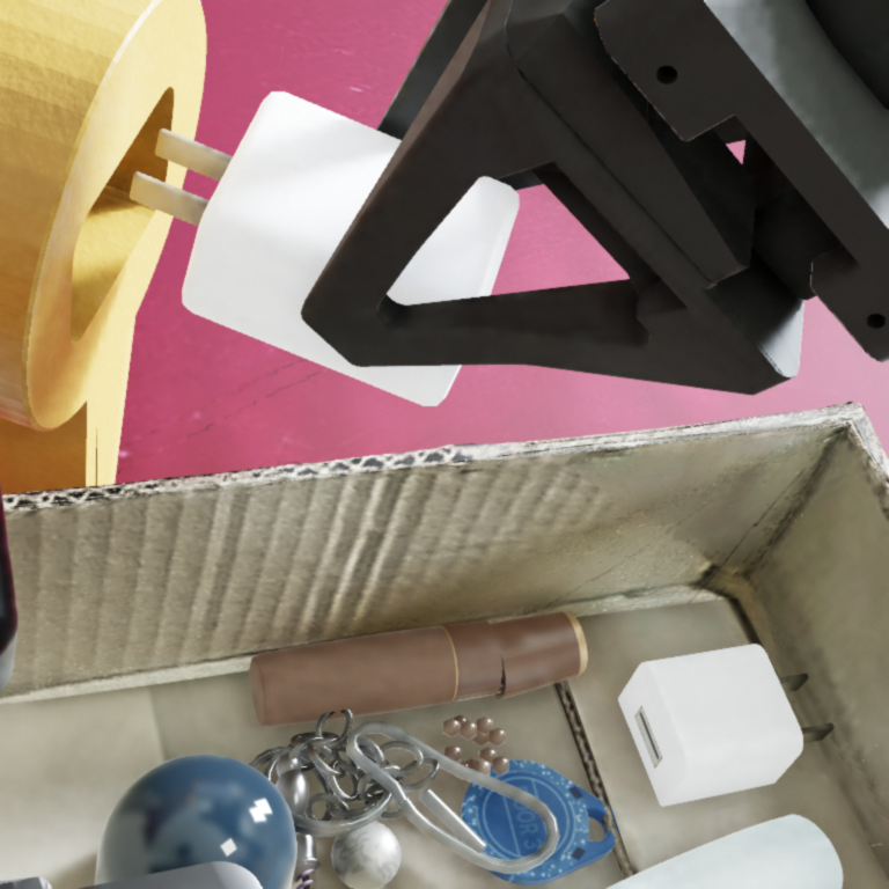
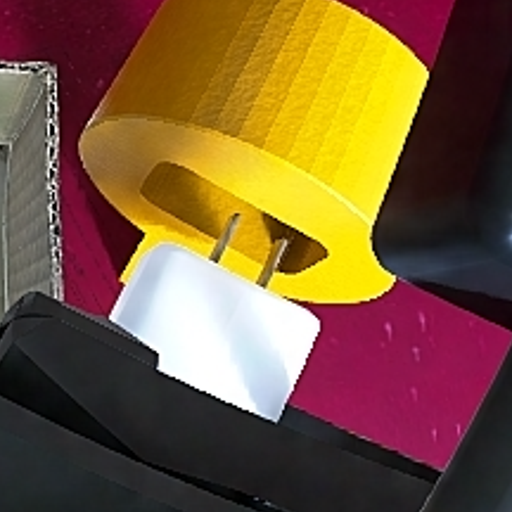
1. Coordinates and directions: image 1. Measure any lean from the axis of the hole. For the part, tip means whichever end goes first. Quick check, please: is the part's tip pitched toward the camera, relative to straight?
Yes
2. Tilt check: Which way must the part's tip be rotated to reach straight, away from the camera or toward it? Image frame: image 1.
The tip must be rotated 4.4° away from the camera.
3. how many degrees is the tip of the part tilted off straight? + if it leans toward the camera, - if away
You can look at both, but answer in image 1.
+4.4°
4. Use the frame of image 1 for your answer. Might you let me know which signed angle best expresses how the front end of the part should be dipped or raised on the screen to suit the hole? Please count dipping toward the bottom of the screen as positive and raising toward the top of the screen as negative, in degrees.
+3.0°
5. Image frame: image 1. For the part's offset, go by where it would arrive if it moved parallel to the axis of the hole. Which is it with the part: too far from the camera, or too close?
Too close to the camera, 3.2 mm.
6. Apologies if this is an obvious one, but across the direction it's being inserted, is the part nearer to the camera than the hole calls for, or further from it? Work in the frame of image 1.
nearer
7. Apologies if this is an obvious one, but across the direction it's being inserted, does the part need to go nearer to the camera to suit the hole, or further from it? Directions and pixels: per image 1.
further
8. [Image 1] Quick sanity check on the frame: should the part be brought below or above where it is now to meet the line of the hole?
Below
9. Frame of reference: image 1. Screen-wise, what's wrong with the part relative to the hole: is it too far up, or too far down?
It's too far up on the screen.
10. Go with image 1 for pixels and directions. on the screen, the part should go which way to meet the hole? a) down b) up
a
